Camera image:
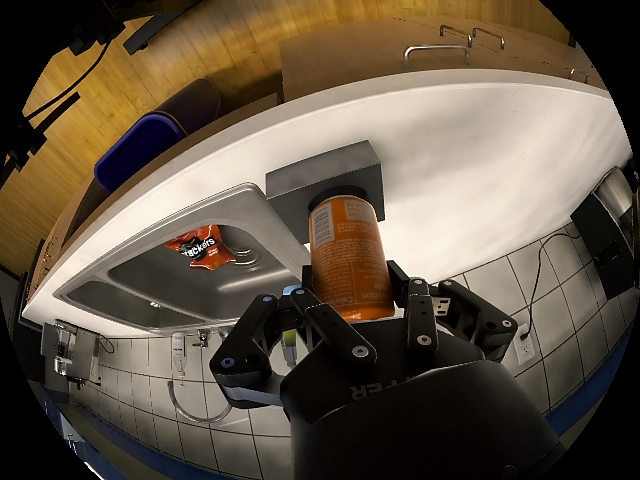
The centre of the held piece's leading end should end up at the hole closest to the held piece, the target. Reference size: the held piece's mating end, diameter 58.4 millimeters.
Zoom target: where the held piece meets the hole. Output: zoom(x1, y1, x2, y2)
zoom(250, 100, 480, 330)
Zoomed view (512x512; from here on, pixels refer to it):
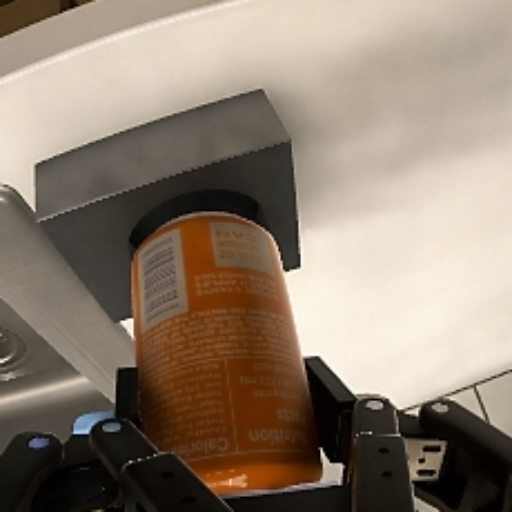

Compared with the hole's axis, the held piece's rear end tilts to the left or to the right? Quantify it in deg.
left, 6°

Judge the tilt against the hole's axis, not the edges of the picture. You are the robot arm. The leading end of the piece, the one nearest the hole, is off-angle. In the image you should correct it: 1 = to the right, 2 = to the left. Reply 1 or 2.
2
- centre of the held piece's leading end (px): (203, 250)
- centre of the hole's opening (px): (199, 241)
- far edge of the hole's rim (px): (210, 279)
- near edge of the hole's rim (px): (185, 193)
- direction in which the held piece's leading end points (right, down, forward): [-0.06, -0.86, 0.51]
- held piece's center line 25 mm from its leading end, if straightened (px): (218, 302)
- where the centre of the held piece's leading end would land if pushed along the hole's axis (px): (200, 240)
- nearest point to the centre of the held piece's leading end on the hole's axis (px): (202, 251)
